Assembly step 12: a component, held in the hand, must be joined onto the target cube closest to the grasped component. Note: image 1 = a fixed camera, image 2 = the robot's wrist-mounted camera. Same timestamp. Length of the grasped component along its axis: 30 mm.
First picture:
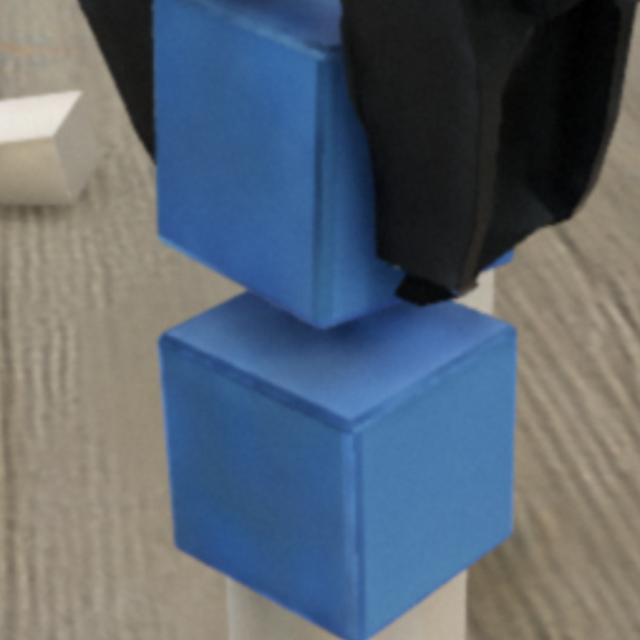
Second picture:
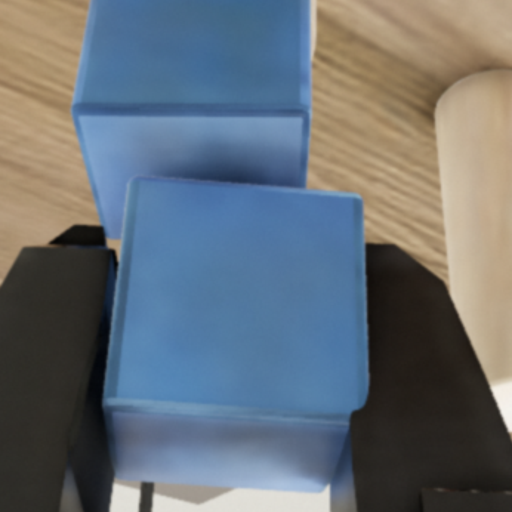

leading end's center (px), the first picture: (336, 252)
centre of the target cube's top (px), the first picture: (338, 329)
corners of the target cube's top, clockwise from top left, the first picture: (149, 333), (328, 245), (523, 325), (351, 428)
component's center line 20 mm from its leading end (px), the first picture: (341, 83)
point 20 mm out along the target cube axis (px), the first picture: (334, 162)
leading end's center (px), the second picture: (236, 241)
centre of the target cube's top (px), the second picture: (196, 183)
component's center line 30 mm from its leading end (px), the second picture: (226, 454)
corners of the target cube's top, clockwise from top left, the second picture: (66, 108), (313, 110), (303, 245), (102, 242)
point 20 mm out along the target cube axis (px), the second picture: (186, 312)
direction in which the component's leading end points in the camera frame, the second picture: [0.05, -0.89, 0.45]
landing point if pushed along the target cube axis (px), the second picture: (238, 210)
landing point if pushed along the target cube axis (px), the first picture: (338, 295)
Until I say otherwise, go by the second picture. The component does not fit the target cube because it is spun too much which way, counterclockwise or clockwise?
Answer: clockwise
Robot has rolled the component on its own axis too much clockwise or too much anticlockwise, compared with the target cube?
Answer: clockwise
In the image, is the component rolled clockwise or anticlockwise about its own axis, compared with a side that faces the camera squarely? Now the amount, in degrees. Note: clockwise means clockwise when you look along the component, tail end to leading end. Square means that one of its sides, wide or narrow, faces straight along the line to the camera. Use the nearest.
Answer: clockwise, 3.6 deg
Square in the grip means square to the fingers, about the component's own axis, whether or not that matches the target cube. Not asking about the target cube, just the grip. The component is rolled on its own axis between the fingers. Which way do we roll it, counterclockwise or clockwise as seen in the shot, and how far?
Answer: Counterclockwise, 5.3°
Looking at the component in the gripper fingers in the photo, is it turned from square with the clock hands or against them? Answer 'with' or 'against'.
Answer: with
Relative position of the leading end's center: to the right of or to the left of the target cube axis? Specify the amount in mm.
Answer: right, 5.9 mm
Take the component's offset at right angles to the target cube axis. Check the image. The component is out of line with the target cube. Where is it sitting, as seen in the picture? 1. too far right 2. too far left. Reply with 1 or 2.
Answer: 1
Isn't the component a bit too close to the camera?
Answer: No
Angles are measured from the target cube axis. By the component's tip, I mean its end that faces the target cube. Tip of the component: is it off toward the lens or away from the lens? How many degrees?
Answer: Toward the lens, 3.8°
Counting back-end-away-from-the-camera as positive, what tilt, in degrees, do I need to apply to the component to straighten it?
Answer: -3.8 degrees
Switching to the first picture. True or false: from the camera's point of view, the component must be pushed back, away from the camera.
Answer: False
